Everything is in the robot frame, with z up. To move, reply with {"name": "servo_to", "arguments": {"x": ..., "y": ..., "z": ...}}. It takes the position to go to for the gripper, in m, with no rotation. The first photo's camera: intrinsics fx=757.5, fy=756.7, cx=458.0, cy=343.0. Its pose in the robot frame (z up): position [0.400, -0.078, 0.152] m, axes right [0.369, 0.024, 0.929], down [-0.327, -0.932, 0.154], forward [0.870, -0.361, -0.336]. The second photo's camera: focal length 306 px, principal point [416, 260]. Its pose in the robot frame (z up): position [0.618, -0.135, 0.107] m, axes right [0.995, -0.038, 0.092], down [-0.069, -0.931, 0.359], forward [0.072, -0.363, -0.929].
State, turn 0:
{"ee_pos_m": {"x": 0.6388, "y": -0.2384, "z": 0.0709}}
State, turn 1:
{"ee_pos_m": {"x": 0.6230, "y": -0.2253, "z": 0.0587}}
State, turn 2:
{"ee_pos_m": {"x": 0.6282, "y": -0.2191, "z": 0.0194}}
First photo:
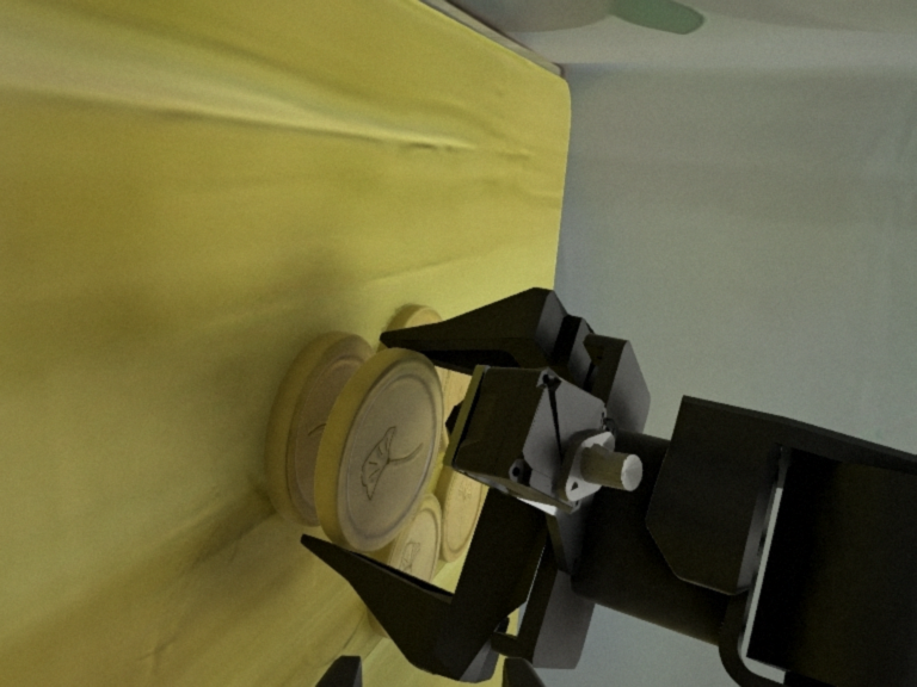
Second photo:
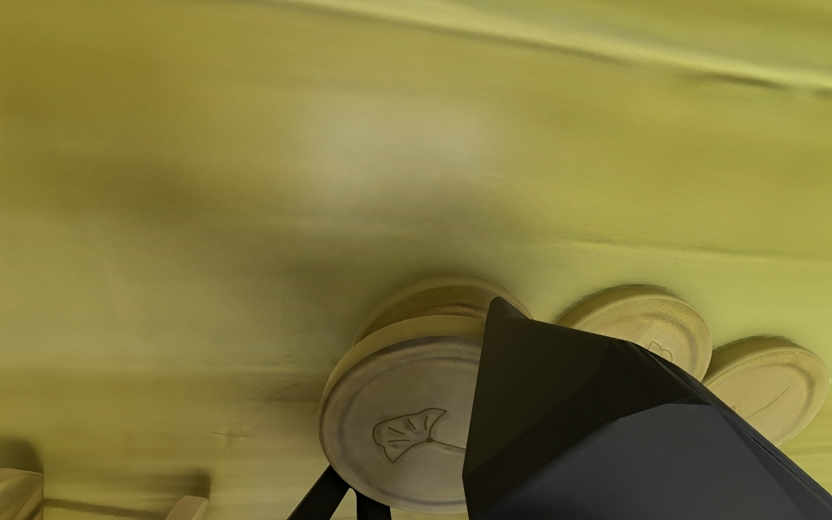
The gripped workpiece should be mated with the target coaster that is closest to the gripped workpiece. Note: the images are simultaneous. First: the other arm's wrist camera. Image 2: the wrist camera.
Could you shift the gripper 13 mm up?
{"name": "servo_to", "arguments": {"x": 0.6282, "y": -0.2191, "z": 0.0324}}

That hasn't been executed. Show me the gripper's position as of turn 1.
{"x": 0.6230, "y": -0.2253, "z": 0.0587}
